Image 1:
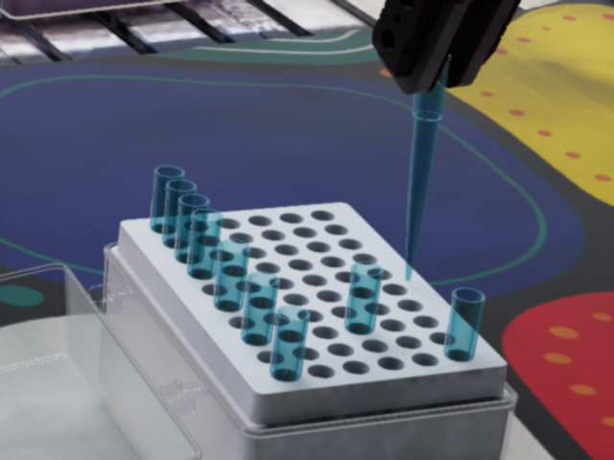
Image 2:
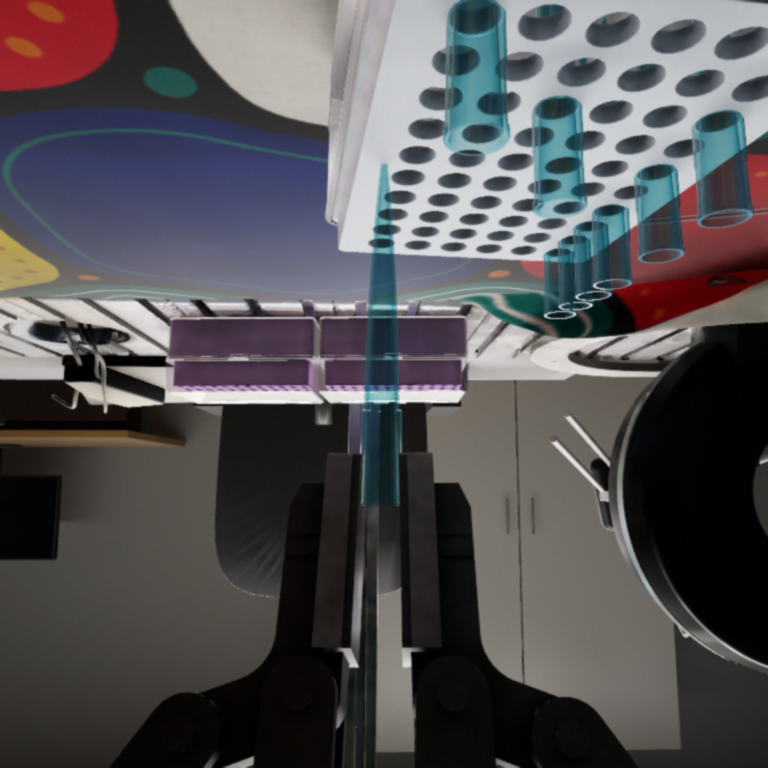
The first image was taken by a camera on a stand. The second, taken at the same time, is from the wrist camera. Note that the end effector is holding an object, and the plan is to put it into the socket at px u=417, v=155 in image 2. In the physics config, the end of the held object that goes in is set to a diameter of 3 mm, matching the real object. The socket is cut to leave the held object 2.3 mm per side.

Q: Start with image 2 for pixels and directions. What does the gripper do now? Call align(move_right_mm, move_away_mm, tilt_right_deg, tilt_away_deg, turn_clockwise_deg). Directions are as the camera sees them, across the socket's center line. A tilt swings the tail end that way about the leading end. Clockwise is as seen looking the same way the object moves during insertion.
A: align(6.9, -3.3, 1, -2, 0)
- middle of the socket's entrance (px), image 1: (394, 289)
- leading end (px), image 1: (407, 280)
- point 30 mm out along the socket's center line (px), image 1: (407, 196)
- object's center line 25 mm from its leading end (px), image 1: (417, 202)
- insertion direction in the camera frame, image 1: [-0.10, 0.90, 0.41]
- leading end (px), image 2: (384, 164)
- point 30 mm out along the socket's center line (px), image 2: (418, 296)
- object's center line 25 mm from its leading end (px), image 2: (382, 280)
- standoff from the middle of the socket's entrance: 0.0002 m
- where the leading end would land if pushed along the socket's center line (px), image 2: (384, 163)
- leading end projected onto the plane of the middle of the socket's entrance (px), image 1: (407, 281)
